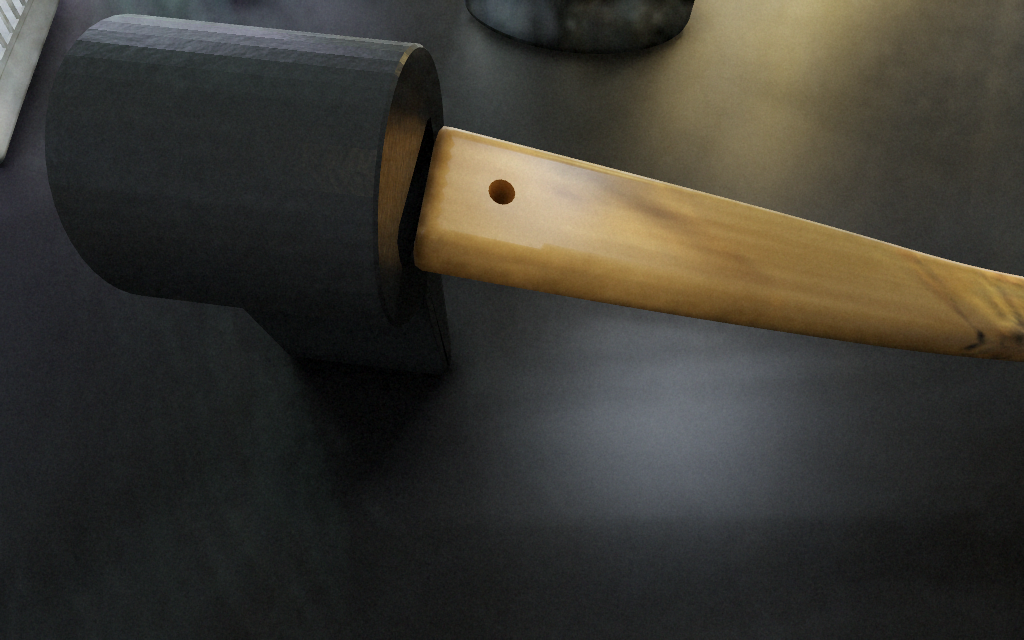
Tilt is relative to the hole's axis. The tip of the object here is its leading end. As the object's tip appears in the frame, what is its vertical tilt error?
Tip tilted up

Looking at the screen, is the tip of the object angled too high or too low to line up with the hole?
Too high

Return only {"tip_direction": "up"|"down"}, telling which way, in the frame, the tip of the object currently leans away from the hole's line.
{"tip_direction": "up"}

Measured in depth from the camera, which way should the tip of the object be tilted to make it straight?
Away from the camera
